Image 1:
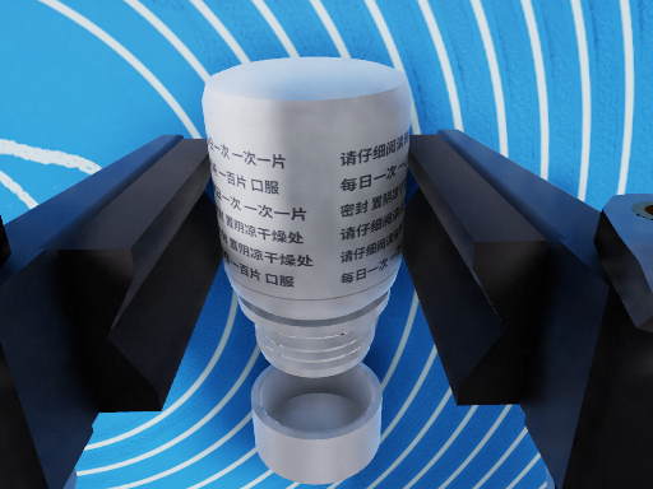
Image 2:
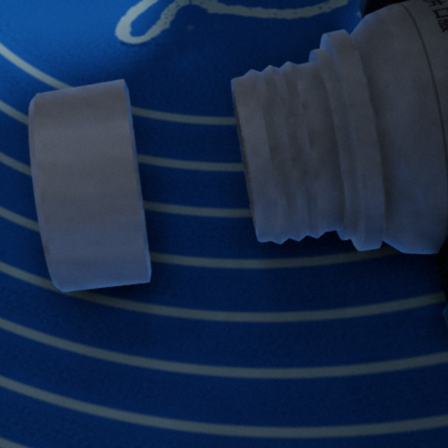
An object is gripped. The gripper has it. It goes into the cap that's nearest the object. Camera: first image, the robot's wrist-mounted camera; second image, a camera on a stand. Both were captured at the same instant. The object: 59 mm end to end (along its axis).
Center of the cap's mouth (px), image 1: x=316, y=389
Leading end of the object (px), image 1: x=315, y=339
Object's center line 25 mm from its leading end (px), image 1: x=312, y=243
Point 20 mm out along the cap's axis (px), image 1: x=314, y=319
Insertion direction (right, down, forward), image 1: [0.01, 0.91, 0.41]
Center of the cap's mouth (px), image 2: x=139, y=181
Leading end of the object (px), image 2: x=244, y=161
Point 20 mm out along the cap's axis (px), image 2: x=272, y=162
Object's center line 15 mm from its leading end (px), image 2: x=349, y=141
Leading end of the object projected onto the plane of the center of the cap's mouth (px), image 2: x=138, y=175
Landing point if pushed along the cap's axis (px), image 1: x=317, y=394
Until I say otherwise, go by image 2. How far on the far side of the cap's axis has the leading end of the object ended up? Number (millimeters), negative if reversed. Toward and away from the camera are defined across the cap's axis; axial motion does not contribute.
-1.7
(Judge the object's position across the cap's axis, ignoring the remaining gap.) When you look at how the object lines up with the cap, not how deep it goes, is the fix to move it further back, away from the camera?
Yes
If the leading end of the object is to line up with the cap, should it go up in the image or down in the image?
Down
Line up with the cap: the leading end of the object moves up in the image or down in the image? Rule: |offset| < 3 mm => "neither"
neither
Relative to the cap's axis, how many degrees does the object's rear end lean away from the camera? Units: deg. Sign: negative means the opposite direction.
-4
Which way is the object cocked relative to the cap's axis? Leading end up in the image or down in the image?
Down
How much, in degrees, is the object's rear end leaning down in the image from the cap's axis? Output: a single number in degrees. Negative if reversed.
-3
